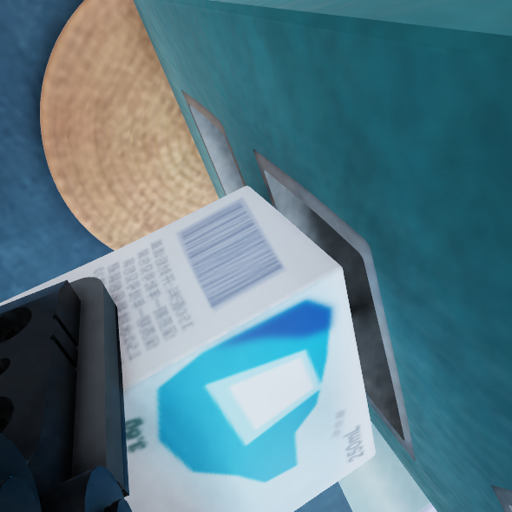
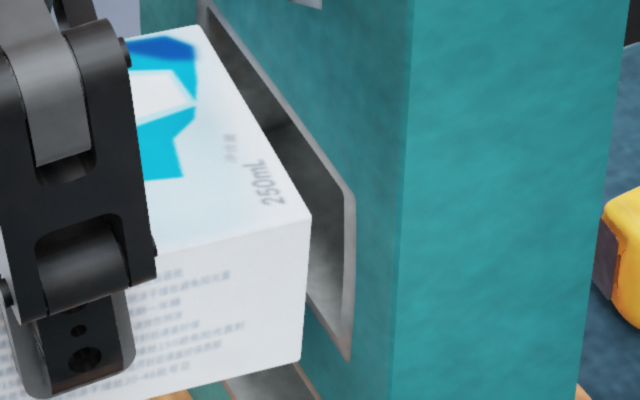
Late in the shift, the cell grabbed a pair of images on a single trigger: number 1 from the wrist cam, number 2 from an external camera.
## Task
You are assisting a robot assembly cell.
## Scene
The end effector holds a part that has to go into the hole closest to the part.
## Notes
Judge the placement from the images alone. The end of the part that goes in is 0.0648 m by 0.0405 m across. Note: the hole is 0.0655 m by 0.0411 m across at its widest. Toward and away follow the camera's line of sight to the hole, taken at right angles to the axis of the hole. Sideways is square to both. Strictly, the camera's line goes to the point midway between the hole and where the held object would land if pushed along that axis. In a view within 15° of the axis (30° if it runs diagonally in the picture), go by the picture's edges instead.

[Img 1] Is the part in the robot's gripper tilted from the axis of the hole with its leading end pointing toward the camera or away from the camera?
Away
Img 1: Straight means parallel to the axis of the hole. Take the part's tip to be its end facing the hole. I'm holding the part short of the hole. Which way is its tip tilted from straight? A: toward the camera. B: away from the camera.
B
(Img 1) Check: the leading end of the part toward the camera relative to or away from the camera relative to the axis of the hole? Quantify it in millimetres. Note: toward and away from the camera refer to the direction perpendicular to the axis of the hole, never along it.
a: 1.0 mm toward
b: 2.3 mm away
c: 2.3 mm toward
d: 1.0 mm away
b
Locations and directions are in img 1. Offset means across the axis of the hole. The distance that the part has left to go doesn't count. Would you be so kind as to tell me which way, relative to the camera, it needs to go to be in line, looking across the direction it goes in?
Toward the camera
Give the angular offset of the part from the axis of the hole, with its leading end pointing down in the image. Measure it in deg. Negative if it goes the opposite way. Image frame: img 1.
0
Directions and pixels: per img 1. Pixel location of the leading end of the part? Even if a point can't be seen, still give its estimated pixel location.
(313, 319)
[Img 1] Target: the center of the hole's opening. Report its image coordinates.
(334, 306)
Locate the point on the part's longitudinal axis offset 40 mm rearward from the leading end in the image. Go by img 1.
(164, 405)
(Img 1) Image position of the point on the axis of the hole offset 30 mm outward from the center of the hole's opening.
(226, 370)
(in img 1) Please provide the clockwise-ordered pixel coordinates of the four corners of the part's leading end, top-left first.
(247, 182), (347, 268), (379, 456), (295, 346)
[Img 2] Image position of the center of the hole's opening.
(272, 169)
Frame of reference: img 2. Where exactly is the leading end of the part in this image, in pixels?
(250, 187)
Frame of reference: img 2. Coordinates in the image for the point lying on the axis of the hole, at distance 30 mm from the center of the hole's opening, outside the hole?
(137, 211)
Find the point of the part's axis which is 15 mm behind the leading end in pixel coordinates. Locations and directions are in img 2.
(181, 203)
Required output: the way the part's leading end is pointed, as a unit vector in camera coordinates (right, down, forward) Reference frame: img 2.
[0.92, -0.21, 0.32]
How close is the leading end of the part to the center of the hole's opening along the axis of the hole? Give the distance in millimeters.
5.7 mm
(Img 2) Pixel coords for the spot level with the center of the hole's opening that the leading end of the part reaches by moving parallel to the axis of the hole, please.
(275, 179)
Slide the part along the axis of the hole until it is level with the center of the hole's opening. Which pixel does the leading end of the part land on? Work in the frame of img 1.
(333, 307)
